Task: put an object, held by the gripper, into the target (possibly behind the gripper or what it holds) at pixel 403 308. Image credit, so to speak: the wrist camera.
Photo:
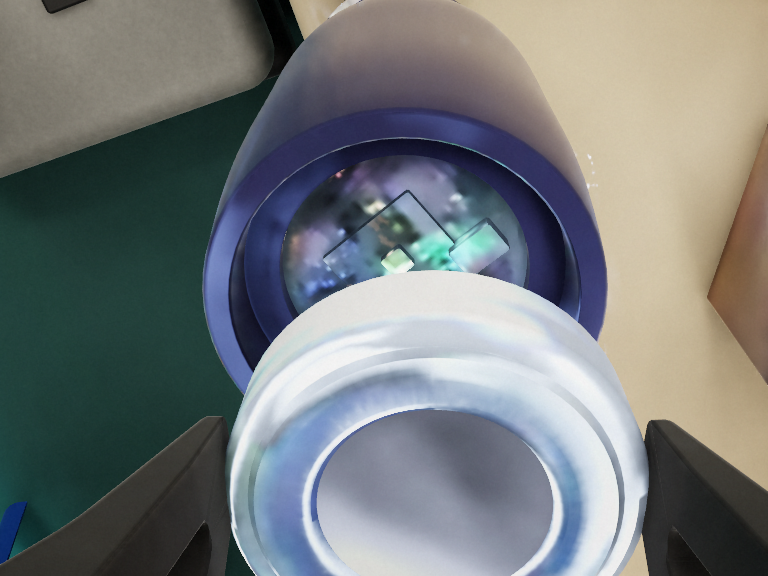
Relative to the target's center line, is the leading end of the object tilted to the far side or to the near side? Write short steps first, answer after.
Leading end at (432,447)
10 mm back along its center line: (433,488)
If it were straight, that would be at (434,490)
The difference has a component of 1.5 px to the near side
At about 5.45 px/mm, that's 1.5 / 5.45 = 0.3 mm
Its rear end leans asin(0.3 / 10) = 2° that way, so its leading end points to the far side
So: far side

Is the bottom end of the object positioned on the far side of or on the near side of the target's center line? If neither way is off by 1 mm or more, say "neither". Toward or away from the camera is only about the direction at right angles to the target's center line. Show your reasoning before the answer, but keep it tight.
Leading end at (432,447), target at (403,308)
Gap along the axis ≈ 26.2 mm
Pushed straight in, it lands at (429,358)
Its miss has a component of 50.3 px to the far side
Scale that way ≈ 4.81 px/mm
Offset = 50.3 / 4.81 = 10.5 mm
So: far side
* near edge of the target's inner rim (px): (400,137)
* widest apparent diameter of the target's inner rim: 350 px
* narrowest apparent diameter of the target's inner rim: 308 px
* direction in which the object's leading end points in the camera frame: [0.04, -0.42, 0.90]
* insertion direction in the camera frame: [0.03, -0.45, 0.89]
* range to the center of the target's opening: 14.6 cm
